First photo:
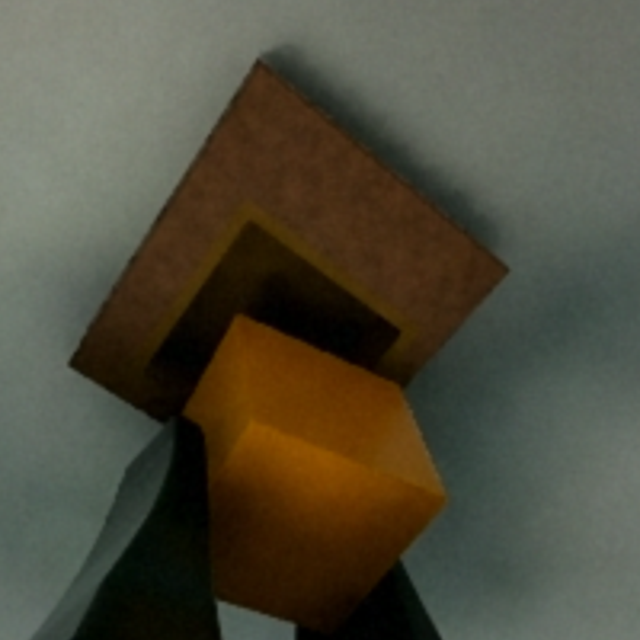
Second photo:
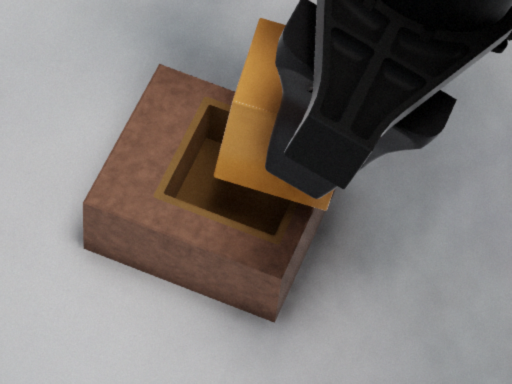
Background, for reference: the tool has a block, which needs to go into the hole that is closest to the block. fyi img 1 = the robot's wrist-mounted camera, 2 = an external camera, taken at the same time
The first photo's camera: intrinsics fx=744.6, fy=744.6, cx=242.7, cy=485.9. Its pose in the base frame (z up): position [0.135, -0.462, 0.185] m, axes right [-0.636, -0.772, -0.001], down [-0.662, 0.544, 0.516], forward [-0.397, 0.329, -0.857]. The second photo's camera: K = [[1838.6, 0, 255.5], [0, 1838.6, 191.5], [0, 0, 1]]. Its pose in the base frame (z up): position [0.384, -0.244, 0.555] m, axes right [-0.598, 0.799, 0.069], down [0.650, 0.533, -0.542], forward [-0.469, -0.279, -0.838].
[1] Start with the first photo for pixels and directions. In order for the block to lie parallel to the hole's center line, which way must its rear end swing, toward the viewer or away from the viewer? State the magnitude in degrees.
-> toward, 7.8 degrees
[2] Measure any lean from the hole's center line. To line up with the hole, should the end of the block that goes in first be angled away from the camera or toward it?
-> away
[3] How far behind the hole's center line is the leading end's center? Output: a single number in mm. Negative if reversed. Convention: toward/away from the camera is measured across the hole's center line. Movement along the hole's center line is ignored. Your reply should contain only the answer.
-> 14.6
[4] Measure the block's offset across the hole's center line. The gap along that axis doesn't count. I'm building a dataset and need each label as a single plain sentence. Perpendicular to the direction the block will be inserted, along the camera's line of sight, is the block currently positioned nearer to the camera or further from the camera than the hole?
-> It is positioned further from the camera.
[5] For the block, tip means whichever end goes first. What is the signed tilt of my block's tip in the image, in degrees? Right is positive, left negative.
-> -3.0°
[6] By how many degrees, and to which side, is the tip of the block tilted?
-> 3.0° to the left
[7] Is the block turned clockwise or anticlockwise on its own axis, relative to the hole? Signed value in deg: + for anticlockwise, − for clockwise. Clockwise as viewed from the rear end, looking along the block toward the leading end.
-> 8.2
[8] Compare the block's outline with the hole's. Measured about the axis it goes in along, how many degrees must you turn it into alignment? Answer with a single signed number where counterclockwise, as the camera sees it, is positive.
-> -8.2 degrees
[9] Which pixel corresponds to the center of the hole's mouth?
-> (270, 353)
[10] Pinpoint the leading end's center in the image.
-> (275, 421)
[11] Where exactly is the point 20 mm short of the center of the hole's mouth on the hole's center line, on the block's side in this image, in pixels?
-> (273, 390)
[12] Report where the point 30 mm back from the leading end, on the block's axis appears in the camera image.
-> (291, 507)
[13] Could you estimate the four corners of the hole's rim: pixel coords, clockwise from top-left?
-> (249, 216), (403, 332), (287, 466), (141, 373)
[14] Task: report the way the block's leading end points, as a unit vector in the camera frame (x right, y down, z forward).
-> [-0.06, -0.62, 0.78]
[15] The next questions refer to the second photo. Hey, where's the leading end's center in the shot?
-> (281, 151)
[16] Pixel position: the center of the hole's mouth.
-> (240, 168)
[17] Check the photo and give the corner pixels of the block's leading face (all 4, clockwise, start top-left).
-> (239, 93), (349, 126), (326, 212), (211, 177)
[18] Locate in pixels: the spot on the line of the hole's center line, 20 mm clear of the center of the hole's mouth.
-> (244, 135)
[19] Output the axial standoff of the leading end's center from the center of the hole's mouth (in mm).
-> 4.2 mm
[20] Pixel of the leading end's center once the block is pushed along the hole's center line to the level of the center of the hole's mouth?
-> (280, 158)
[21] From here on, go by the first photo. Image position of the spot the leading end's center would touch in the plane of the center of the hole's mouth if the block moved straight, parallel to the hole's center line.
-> (275, 413)
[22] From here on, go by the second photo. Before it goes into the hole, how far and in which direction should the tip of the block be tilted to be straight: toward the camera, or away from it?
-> 6.0° away from the camera
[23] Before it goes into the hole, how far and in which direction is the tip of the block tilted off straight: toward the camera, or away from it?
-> 6.0° toward the camera
